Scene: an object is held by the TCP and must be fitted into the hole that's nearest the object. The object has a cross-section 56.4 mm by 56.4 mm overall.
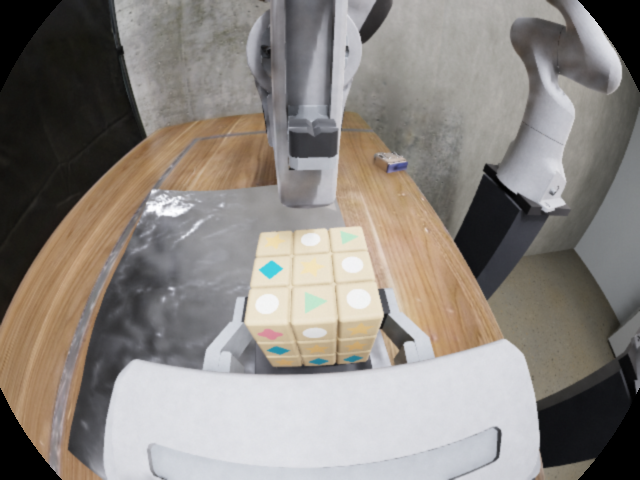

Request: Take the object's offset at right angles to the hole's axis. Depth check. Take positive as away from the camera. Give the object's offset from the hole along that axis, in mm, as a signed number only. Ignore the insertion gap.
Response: -11
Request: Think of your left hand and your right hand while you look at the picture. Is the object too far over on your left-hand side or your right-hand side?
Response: It's too far over on the right-hand side.
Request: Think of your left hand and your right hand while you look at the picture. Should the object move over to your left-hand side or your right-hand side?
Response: It should move over to the left-hand side.
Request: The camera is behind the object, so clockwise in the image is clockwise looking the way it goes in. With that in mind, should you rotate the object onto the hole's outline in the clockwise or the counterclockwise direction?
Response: Rotate it in the counterclockwise direction.
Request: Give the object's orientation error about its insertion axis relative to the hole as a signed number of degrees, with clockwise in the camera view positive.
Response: 3°
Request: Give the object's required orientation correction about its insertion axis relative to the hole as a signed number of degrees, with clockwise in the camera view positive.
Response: -3°
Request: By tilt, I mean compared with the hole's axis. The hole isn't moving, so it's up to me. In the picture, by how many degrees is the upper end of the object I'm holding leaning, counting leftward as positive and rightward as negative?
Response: 4°
